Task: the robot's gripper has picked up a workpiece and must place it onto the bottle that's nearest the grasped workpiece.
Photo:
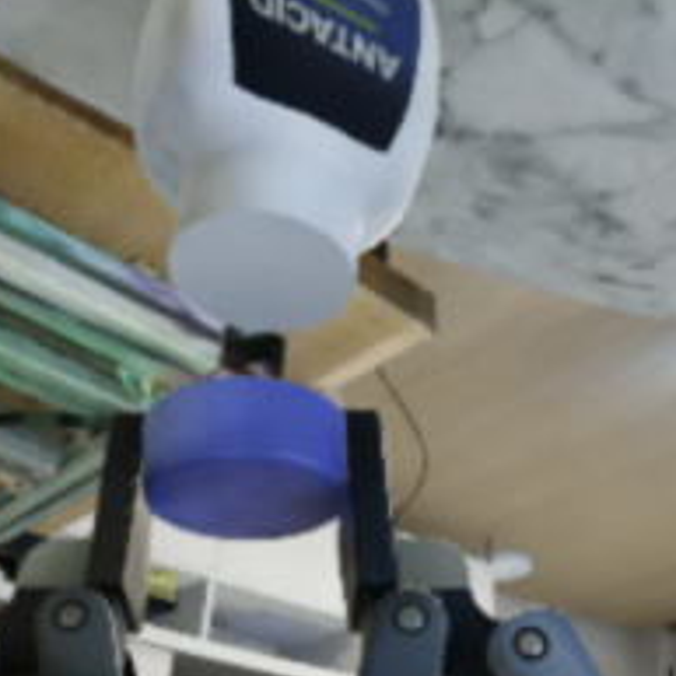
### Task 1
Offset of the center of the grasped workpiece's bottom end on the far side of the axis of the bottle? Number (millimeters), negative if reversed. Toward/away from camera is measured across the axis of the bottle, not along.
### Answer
+19.5

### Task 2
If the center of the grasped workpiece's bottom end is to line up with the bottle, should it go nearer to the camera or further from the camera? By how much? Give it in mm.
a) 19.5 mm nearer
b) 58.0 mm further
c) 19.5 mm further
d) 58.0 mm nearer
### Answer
a

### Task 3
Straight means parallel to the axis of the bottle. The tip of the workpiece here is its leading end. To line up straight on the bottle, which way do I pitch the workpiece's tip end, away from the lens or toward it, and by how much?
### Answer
Toward the lens, 2°

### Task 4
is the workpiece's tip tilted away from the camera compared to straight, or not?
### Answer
yes

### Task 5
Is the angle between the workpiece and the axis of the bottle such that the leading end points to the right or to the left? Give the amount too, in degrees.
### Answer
6° left

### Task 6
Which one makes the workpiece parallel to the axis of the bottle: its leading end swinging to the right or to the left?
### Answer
right

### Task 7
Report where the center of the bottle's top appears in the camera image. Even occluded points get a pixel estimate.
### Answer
(260, 277)

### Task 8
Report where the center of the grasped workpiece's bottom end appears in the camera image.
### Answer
(246, 431)

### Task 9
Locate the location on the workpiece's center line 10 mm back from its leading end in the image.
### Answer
(245, 479)

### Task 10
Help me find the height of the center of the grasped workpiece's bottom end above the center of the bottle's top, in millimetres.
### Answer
21.9

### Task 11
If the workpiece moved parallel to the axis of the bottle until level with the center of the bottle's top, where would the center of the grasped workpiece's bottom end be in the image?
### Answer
(258, 336)

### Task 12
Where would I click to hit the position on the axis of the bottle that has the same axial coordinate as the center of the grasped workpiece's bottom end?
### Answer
(246, 378)
